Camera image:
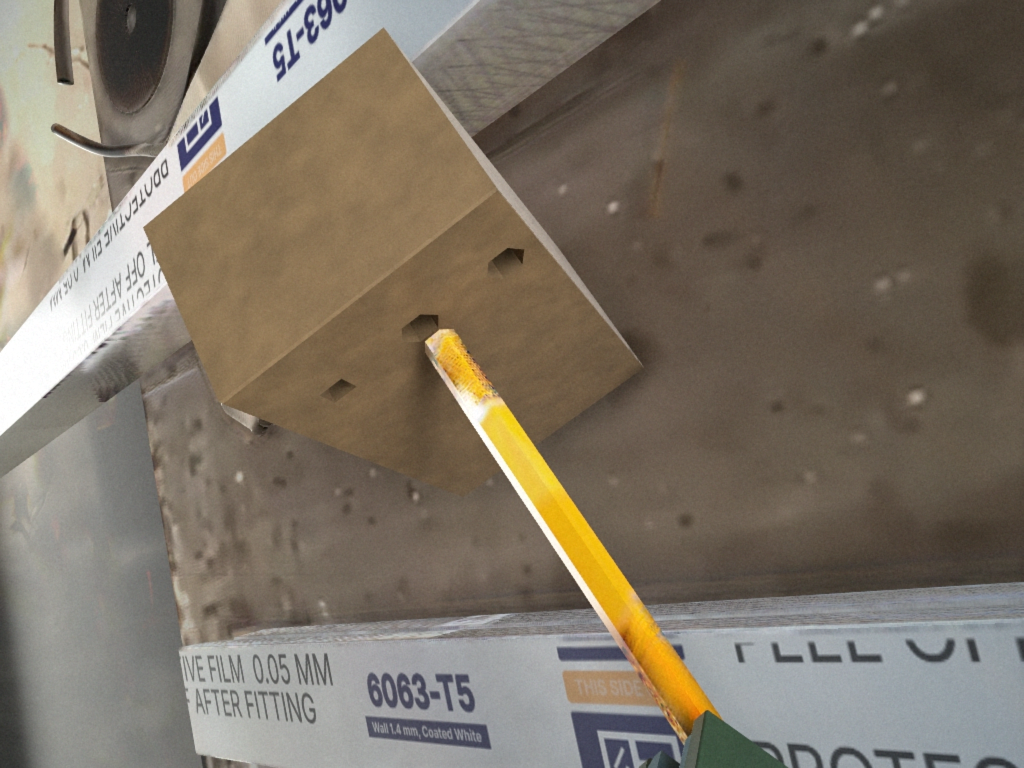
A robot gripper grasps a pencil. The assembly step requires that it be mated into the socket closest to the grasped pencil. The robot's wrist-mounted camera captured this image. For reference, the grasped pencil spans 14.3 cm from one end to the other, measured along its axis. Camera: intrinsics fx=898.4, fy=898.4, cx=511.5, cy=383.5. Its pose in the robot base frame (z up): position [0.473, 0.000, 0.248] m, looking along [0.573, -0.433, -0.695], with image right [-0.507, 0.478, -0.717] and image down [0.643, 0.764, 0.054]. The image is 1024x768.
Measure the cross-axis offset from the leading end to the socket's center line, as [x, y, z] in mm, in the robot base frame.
[-0.4, 0.0, 3.7]
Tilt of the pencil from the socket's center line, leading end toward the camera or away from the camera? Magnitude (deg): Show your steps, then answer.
Leading end at [439, 340]
50 mm back along its center line: [562, 524]
If it were straight, that would be at [553, 531]
The difference has a component of 1.0 px toward the camera
At about 1.47 px/mm, that's 1.0 / 1.47 = 0.7 mm
Its back end leans asin(0.7 / 50) = 1° that way, so its leading end points away from the camera
So: away, 1°
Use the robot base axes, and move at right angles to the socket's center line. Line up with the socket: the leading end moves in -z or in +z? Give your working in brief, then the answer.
Move right ≈ -2.2 mm, along [-0.73, 0.00, -0.68]
Move away from the camera ≈ -3.0 mm, along [0.68, 0.00, -0.73]
z: -2.2 × -0.68 + -3.0 × -0.73 = 3.7 mm
So: +z
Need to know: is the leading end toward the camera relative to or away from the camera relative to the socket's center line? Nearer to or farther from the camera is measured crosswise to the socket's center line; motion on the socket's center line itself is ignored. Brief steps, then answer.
Leading end at [439, 340], socket at [420, 328]
Gap along the axis ≈ 3.4 mm
Pushed straight in, it lands at [432, 329]
Its miss has a component of 7.1 px away from the camera
Scale that way ≈ 2.4 px/mm
Offset = 7.1 / 2.4 = 3.0 mm
So: away
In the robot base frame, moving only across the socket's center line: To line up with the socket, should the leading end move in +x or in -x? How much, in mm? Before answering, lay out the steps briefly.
Move right ≈ -2.2 mm, along [-0.73, 0.00, -0.68]
Move away from the camera ≈ -3.0 mm, along [0.68, 0.00, -0.73]
x: -2.2 × -0.73 + -3.0 × 0.68 = -0.4 mm
So: -x, 0.4 mm
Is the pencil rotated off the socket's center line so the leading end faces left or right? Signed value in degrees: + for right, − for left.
-3
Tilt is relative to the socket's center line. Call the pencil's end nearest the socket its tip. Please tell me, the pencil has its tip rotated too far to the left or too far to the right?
Too far to the left.
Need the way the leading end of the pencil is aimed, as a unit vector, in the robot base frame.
[0.04, -1.00, 0.02]
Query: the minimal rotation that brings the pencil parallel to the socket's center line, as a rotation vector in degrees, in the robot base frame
[1, 0, -2]
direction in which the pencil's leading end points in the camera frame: [-0.51, -0.73, 0.44]
